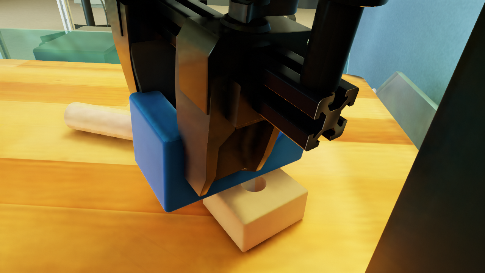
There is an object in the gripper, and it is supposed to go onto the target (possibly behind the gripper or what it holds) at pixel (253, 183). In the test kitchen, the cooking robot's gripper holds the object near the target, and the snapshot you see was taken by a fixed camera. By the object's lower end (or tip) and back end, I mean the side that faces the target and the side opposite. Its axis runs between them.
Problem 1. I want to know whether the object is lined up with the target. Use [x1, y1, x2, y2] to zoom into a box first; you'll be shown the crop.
[110, 23, 360, 273]
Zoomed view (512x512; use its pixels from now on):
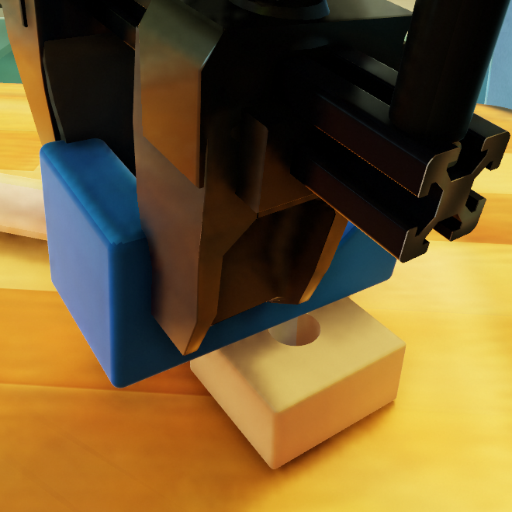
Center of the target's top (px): (295, 327)
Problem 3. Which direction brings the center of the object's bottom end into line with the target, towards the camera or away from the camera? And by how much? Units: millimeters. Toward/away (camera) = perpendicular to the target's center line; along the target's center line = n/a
9.3 mm towards
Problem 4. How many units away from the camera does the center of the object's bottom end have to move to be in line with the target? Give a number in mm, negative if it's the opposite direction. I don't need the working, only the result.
-9.3
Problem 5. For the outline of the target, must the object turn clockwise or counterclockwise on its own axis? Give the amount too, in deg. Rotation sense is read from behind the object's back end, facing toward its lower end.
1° counterclockwise
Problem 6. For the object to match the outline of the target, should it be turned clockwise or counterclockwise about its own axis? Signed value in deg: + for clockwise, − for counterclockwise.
-1
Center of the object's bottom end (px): (231, 282)
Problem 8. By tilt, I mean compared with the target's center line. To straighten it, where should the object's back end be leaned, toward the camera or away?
It should be leaned away from the camera.
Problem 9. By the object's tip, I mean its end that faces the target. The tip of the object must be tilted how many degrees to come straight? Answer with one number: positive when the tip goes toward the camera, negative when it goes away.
+4°
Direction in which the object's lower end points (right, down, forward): [-0.13, 0.80, 0.59]
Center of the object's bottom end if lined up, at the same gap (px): (295, 314)
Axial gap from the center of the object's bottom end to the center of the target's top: 3.1 mm
